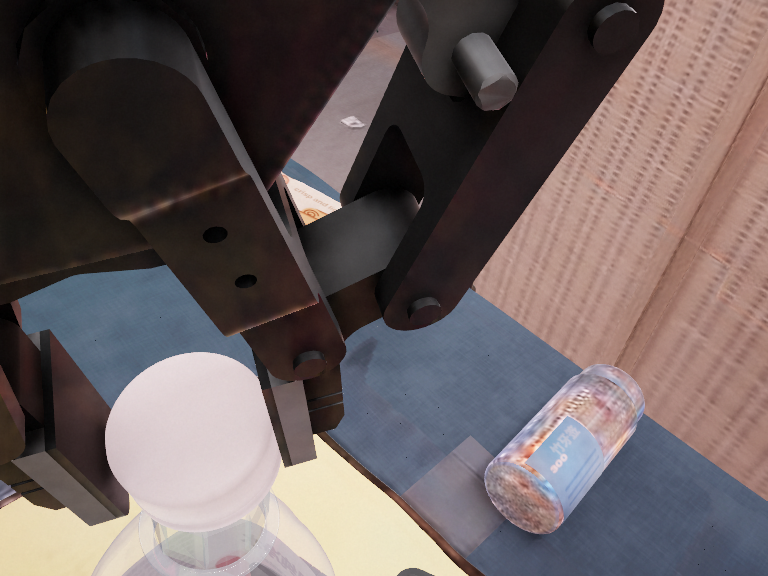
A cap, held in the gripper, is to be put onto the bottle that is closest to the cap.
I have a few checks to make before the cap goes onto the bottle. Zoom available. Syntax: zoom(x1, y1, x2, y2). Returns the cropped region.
zoom(40, 350, 260, 570)
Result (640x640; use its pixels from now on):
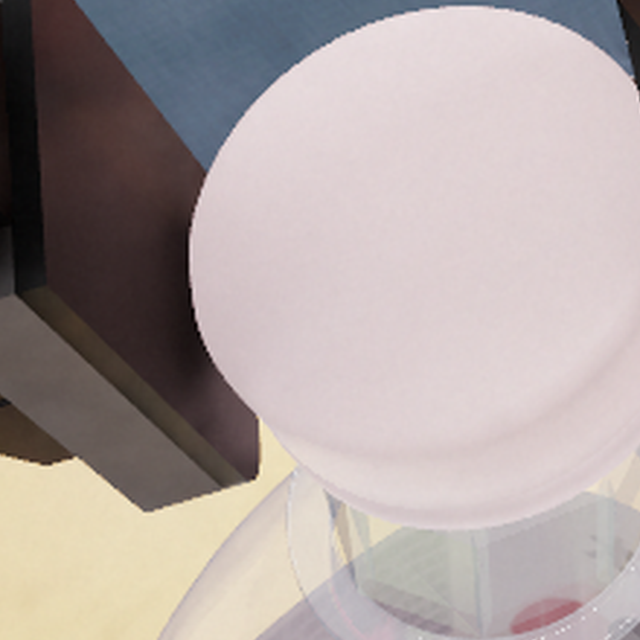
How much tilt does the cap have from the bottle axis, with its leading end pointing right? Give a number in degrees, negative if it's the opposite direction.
11
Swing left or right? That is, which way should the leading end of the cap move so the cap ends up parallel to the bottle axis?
left
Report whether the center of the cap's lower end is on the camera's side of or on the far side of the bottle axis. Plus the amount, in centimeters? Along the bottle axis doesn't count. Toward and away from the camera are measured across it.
far side, 0.01 cm
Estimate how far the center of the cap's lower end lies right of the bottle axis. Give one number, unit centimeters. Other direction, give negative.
-0.04
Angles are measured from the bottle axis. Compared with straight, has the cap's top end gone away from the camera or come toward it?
Toward
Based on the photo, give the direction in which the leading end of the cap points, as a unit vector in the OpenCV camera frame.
[0.00, 0.56, 0.83]
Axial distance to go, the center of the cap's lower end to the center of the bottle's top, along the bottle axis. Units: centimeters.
0.98 cm
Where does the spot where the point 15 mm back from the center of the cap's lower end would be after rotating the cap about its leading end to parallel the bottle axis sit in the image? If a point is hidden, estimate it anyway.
(478, 175)
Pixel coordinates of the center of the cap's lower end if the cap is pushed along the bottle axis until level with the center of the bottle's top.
(485, 382)
